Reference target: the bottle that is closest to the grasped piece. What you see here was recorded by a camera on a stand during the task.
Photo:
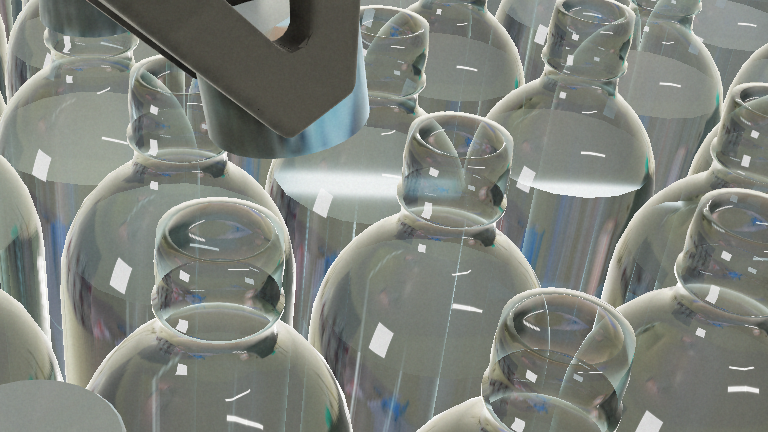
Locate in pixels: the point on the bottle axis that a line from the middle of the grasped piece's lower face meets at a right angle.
[224, 89]
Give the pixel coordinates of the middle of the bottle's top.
[220, 230]
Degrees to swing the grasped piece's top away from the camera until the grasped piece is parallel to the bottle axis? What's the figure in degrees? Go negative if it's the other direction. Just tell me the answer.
-1
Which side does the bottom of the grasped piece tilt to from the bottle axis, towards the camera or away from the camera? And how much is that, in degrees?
towards, 1 deg
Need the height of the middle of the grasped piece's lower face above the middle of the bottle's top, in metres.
0.0303 m
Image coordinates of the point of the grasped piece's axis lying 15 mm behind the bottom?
[276, 37]
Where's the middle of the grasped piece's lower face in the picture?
[288, 118]
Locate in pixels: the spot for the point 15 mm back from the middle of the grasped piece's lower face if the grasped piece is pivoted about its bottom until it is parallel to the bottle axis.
[293, 37]
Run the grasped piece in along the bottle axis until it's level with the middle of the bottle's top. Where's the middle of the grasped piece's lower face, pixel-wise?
[279, 262]
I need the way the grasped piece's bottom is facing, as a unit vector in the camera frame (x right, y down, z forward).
[0.09, 0.84, 0.54]
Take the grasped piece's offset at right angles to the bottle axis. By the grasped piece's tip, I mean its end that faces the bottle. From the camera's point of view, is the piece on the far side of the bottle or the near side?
The near side
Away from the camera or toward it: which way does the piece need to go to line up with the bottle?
away
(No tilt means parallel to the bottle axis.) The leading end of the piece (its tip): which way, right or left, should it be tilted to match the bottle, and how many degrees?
Left, 11°
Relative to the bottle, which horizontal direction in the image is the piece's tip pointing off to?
Right
